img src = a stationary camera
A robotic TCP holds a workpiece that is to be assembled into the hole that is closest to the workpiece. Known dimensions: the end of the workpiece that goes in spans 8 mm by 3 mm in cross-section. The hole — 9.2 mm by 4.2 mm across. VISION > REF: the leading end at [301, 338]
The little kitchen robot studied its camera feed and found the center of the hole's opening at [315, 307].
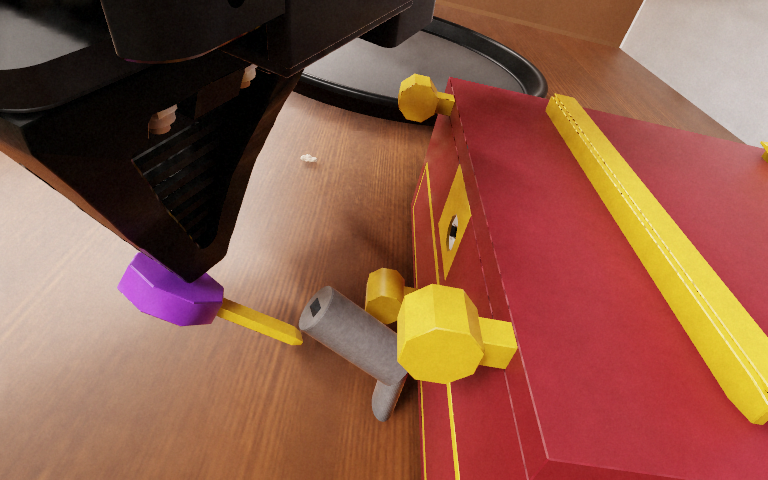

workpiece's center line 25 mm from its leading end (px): [226, 308]
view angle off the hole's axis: 69°
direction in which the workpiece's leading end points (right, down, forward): [0.82, 0.43, 0.38]
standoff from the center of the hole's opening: 0.5 mm
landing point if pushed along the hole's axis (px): [302, 339]
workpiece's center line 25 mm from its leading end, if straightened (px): [234, 296]

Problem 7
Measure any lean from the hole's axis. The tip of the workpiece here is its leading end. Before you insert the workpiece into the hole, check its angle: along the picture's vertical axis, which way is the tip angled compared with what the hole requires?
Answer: Up

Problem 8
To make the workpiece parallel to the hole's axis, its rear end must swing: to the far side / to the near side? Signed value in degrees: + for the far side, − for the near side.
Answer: -3

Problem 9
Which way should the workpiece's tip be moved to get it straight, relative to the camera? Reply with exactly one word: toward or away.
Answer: away

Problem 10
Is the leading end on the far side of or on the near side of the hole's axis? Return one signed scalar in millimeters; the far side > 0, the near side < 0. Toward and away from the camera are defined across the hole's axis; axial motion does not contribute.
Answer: -6.7

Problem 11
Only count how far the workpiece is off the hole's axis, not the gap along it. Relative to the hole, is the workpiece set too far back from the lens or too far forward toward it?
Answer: Too far forward toward the lens, 6.7 mm.

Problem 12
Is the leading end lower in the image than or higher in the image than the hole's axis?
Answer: lower
